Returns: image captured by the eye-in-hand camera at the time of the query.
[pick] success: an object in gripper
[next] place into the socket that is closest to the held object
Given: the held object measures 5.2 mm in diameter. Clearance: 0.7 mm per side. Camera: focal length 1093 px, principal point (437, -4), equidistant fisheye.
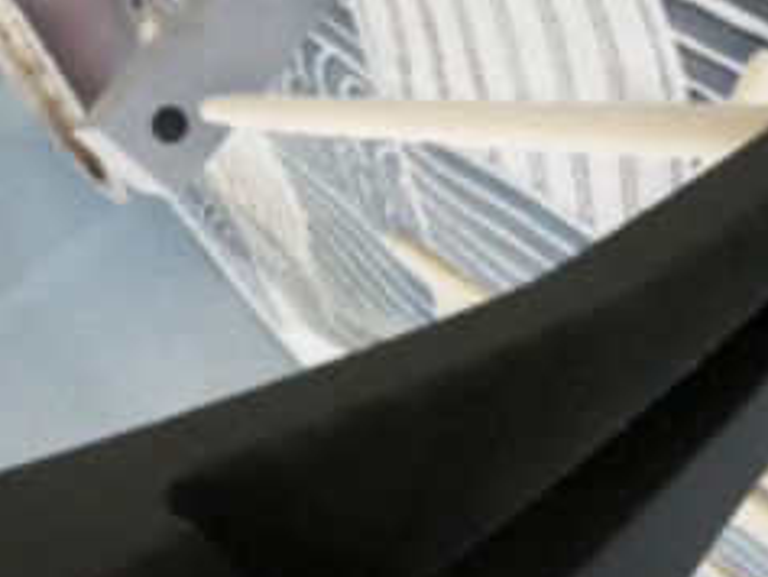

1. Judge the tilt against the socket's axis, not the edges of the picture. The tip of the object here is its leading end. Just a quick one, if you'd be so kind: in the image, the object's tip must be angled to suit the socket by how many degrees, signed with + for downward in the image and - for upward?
+3°
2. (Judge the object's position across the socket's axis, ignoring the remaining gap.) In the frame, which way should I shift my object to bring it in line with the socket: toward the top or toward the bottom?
bottom
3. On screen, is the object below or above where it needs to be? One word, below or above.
above
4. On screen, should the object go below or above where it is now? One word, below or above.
below
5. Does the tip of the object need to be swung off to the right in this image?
Yes.
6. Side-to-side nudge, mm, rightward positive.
-4 mm
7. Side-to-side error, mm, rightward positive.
4 mm
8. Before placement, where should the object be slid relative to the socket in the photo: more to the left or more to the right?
It should be slid more to the left.
